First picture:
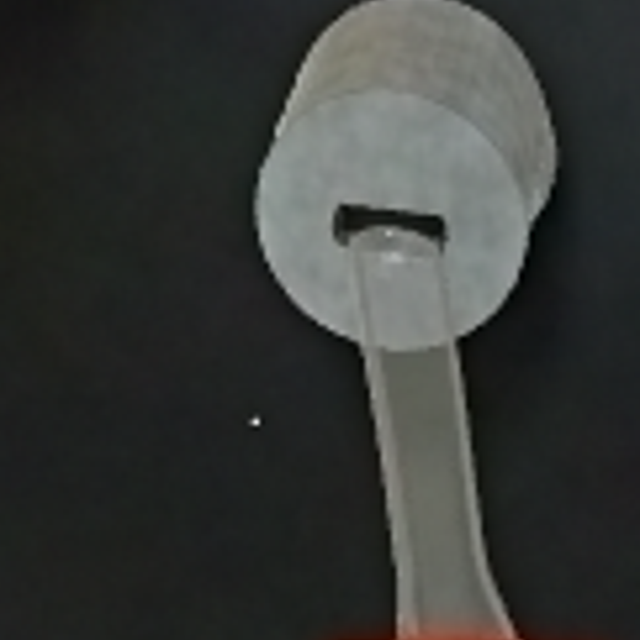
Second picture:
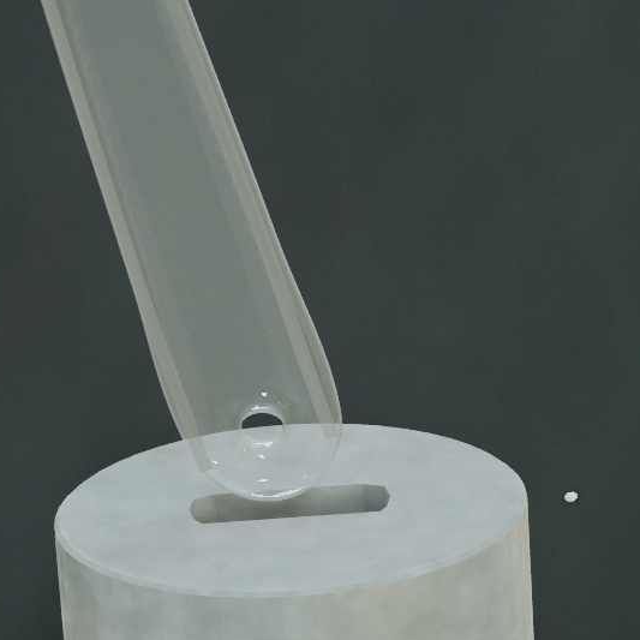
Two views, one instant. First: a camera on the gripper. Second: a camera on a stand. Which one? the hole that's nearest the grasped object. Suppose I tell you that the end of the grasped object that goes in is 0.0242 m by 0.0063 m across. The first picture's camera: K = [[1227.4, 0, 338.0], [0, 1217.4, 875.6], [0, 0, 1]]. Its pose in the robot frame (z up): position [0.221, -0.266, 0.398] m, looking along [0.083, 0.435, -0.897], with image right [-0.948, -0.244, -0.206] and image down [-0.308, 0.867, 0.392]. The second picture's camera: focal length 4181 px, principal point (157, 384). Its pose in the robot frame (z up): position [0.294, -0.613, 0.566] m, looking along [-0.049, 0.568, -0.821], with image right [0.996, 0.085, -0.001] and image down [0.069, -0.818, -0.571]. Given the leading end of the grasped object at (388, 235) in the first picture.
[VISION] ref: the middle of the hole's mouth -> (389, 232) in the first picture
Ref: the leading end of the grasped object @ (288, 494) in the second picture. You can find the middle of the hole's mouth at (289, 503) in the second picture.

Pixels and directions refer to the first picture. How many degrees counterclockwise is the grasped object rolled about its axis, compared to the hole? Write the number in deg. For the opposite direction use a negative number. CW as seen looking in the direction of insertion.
-3
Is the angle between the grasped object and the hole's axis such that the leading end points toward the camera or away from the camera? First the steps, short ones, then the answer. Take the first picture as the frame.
Leading end at (388, 235)
50 mm back along its center line: (405, 327)
If it were straight, that would be at (351, 363)
The difference has a component of 43.8 px toward the camera
At about 3.71 px/mm, that's 43.8 / 3.71 = 11.8 mm
Its back end leans asin(11.8 / 50) = 14° that way, so its leading end points away from the camera
Final answer: Away
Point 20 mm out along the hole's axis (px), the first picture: (375, 280)
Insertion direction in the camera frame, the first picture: [0.19, -0.85, 0.48]
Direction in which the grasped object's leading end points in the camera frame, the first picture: [-0.05, -0.76, 0.65]
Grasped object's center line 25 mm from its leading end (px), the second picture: (238, 353)
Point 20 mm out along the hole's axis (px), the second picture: (281, 374)
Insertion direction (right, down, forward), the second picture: [0.07, 0.94, 0.33]
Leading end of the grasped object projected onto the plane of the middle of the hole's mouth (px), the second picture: (288, 503)
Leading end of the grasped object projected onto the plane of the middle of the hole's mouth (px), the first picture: (389, 231)
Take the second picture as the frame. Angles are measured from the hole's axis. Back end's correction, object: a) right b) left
a
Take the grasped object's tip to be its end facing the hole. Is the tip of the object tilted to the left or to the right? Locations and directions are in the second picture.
The tip is tilted to the right.
